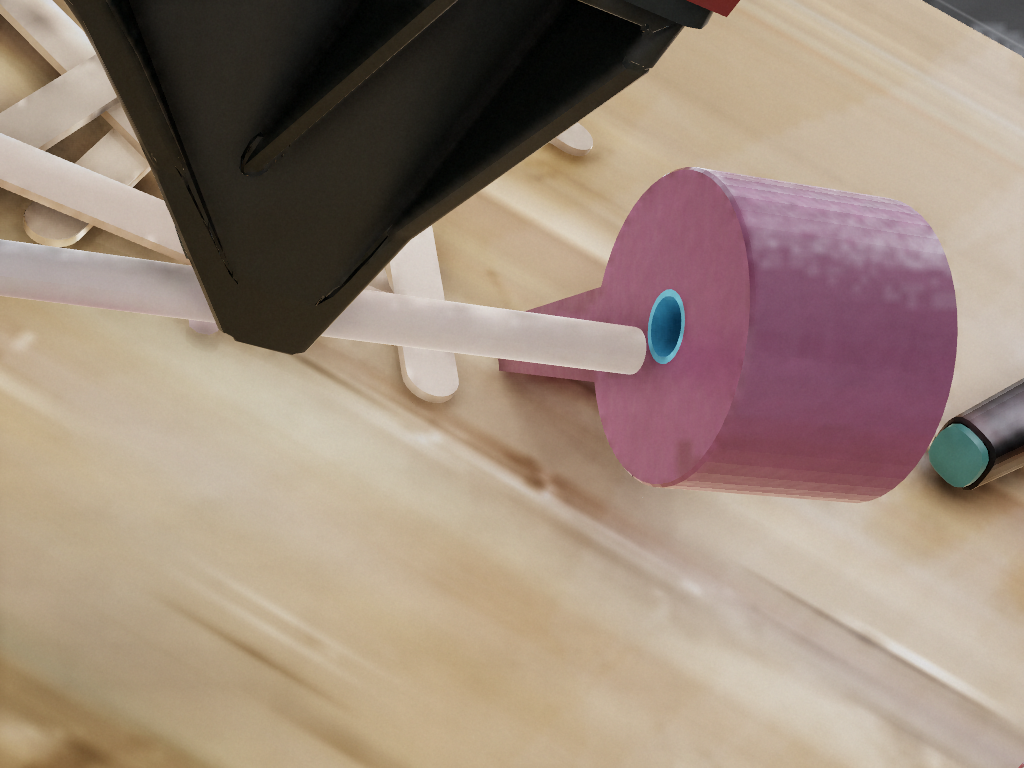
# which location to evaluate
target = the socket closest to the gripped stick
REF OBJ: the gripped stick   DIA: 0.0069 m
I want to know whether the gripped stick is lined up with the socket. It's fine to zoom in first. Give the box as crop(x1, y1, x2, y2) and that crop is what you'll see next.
crop(440, 220, 710, 490)
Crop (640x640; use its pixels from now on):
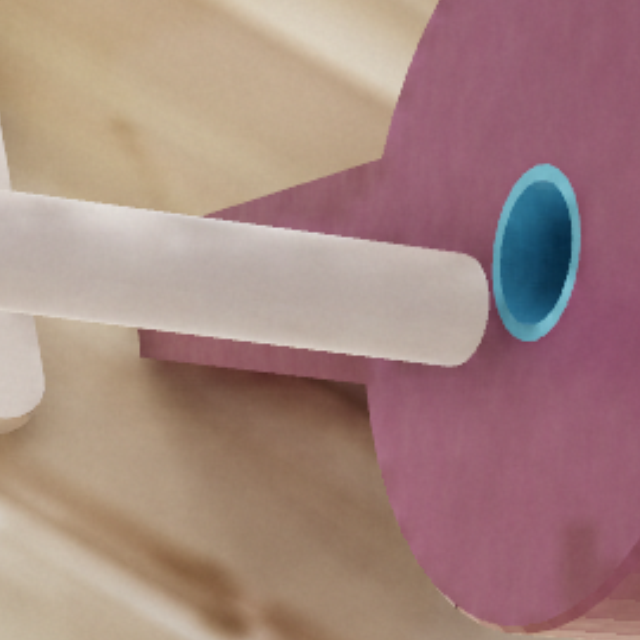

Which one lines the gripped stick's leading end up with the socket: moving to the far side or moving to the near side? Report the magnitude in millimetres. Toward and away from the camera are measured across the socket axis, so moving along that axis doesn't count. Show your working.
Leading end at (462, 310), socket at (535, 252)
Gap along the axis ≈ 2.9 mm
Pushed straight in, it lands at (503, 315)
Its miss has a component of 24.3 px to the far side
Scale that way ≈ 7.8 px/mm
Offset = 24.3 / 7.8 = 3.1 mm
So: near side, 3.1 mm

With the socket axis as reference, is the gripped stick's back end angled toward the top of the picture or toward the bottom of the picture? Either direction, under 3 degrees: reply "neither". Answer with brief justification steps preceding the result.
Leading end at (462, 310)
20 mm back along its center line: (173, 272)
If it were straight, that would be at (168, 277)
The difference has a component of 5.4 px toward the top of the picture
At about 16.76 px/mm, that's 5.4 / 16.76 = 0.3 mm
Its back end leans asin(0.3 / 20) = 1° that way, so its leading end points toward the bottom of the picture
So: neither

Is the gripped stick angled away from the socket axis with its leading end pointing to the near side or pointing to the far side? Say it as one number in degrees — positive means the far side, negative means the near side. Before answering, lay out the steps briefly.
If it were straight, the gripped stick would be seen about 62° from end-on
It's seen about 60° from end-on
Its back end leans 62 - 60 = 2° to the near side, so its leading end points to the far side
So: 2
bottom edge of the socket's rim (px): (526, 325)
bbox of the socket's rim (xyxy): [500, 179, 572, 325]
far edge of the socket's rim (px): (500, 249)
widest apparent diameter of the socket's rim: 147 px
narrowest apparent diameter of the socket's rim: 71 px
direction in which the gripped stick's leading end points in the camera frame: [0.89, 0.11, 0.44]
